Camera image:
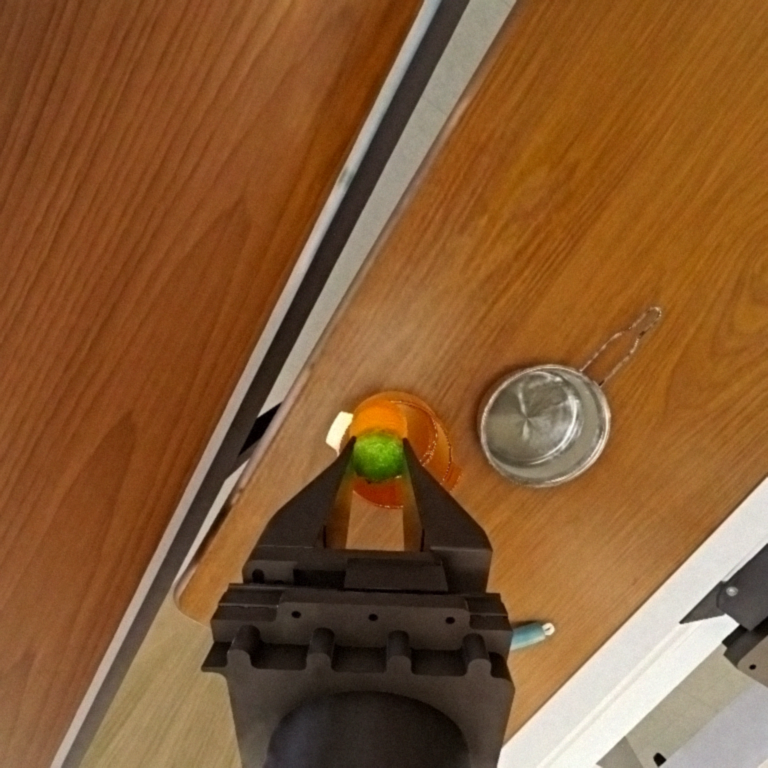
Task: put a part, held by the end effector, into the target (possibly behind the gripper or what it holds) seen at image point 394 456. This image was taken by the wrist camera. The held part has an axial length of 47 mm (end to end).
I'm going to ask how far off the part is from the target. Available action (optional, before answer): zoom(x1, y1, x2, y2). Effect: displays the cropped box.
zoom(230, 240, 550, 560)
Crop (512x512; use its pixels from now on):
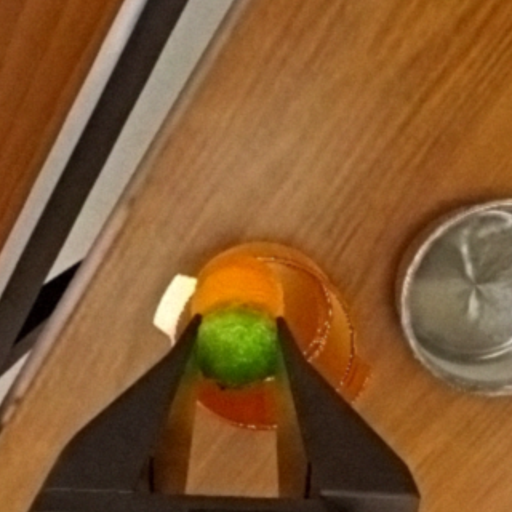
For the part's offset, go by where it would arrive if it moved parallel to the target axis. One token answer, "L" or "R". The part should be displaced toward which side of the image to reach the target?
R
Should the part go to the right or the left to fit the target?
It should go to the right.
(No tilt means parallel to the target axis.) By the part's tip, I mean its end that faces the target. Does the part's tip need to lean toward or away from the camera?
It needs to lean away from the camera.
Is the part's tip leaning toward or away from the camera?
It's leaning toward the camera.
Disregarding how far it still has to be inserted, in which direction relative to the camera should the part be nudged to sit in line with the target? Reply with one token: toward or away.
away
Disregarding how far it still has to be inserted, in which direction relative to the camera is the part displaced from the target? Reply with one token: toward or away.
toward
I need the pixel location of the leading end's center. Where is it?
(238, 294)
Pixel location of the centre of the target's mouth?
(263, 347)
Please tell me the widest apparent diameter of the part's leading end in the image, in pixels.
88 px
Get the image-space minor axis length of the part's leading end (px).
79 px
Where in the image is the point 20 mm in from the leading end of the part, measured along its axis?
(237, 317)
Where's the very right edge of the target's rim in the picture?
(351, 347)
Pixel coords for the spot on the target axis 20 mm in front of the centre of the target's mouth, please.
(264, 368)
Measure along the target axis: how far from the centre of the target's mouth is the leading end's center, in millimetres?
4.8 mm
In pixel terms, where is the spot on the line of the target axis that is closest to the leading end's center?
(263, 351)
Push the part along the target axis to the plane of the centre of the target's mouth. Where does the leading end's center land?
(239, 290)
